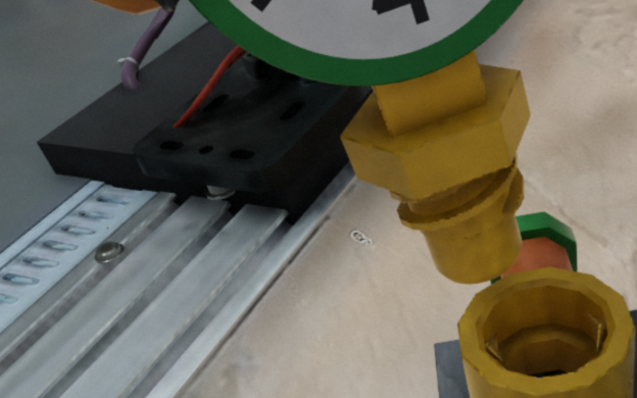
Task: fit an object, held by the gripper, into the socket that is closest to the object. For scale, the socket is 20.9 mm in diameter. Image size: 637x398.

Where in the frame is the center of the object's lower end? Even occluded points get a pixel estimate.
x=480, y=259
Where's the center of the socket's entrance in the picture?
x=544, y=324
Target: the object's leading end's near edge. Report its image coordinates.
x=481, y=286
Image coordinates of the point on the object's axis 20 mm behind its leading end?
x=447, y=156
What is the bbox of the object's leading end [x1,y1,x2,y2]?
[438, 232, 522, 288]
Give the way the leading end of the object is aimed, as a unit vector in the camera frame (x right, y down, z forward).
[0.25, 0.75, 0.61]
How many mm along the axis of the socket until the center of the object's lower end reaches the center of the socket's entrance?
10.2 mm
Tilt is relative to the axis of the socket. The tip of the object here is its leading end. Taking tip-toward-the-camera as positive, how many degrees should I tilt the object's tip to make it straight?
-3.3 degrees
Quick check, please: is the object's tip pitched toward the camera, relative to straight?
Yes
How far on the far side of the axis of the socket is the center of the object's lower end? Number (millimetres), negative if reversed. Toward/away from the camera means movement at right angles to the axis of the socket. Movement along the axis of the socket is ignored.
6.8
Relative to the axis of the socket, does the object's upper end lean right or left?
Left
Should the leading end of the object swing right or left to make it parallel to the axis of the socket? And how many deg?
7.4° left
